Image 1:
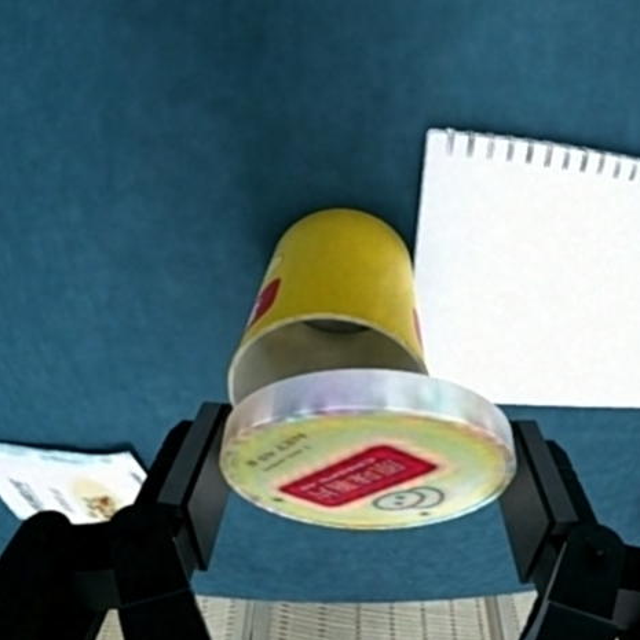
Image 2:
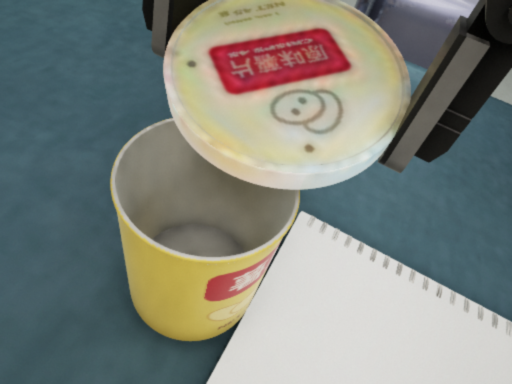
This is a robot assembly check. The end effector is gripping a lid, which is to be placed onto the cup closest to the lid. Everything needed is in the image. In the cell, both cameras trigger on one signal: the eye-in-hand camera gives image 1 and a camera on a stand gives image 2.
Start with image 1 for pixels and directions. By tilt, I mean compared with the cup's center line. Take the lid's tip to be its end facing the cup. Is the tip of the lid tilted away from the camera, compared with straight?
No
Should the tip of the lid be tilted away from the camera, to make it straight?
Yes
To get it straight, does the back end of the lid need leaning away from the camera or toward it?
Toward the camera
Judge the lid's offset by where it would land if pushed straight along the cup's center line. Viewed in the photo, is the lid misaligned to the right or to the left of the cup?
Right
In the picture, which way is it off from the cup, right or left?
right
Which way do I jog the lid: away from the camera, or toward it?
away
